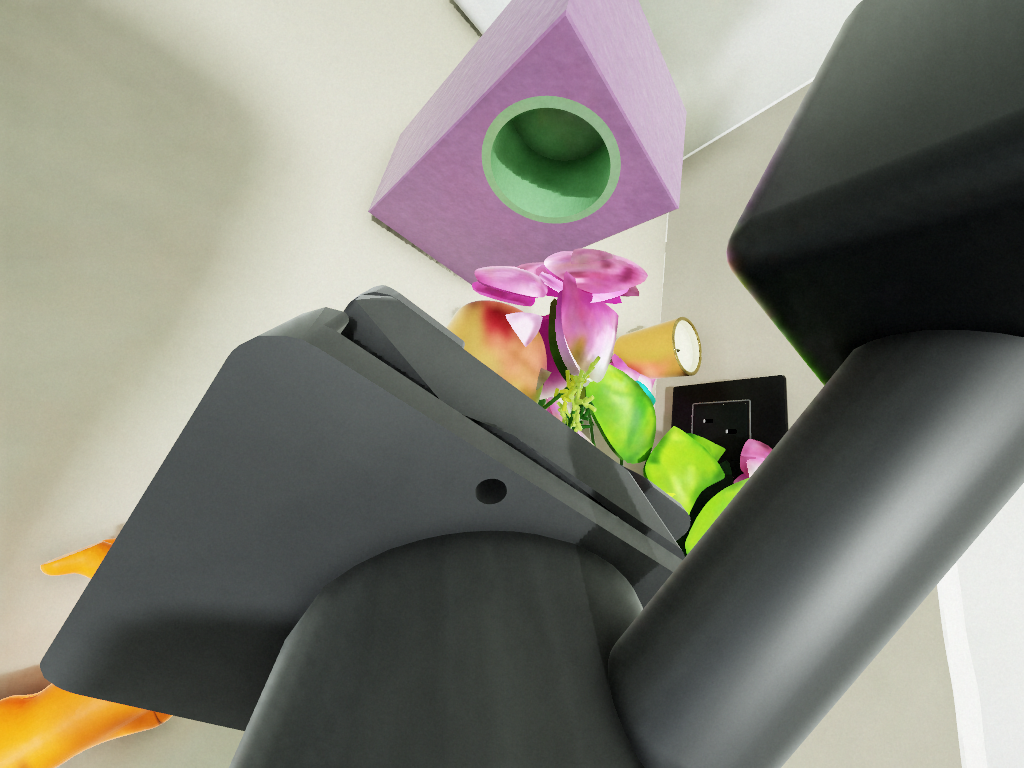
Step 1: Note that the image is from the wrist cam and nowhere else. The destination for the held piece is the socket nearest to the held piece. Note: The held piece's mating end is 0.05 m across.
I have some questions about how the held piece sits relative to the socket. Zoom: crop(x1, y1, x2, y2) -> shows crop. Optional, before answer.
crop(290, 90, 700, 500)
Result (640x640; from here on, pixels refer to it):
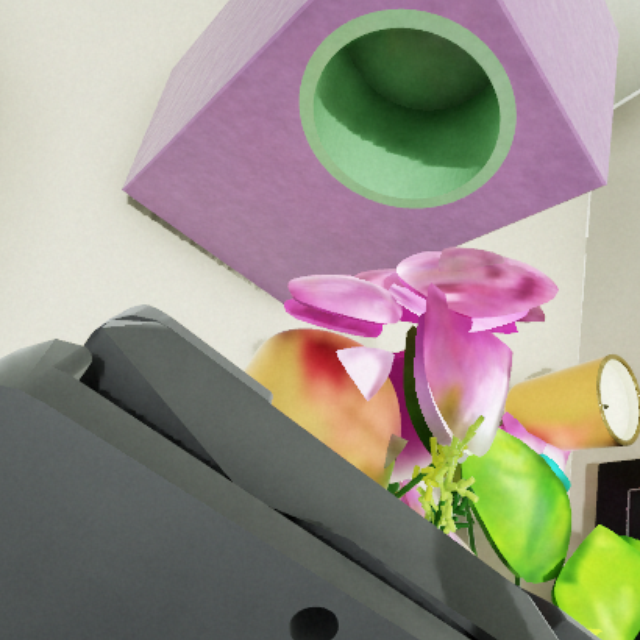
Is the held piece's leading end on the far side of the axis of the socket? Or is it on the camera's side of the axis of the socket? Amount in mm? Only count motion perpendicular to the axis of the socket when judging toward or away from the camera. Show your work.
Leading end at (332, 387), socket at (404, 126)
Gap along the axis ≈ 66.5 mm
Pushed straight in, it lands at (375, 205)
Its miss has a component of 82.7 px away from the camera
Scale that way ≈ 2.69 px/mm
Offset = 82.7 / 2.69 = 30.7 mm
So: 30.7 mm to the far side
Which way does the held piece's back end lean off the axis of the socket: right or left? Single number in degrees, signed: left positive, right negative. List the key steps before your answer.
Leading end at (332, 387)
10 mm back along its center line: (320, 413)
If it were straight, that would be at (325, 419)
The difference has a component of 5.7 px left
At about 3.56 px/mm, that's 5.7 / 3.56 = 1.6 mm
Its back end leans asin(1.6 / 10) = 9° that way, so its leading end points right
So: +9
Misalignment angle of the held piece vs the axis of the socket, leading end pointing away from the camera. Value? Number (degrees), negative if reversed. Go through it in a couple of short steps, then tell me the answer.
If it were straight, the held piece would be seen about 66° from end-on
It's seen about 52° from end-on
Its back end leans 66 - 52 = 14° towards the camera, so its leading end points away from the camera
So: +14
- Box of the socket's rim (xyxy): [313, 28, 500, 198]
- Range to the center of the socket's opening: 17.6 cm
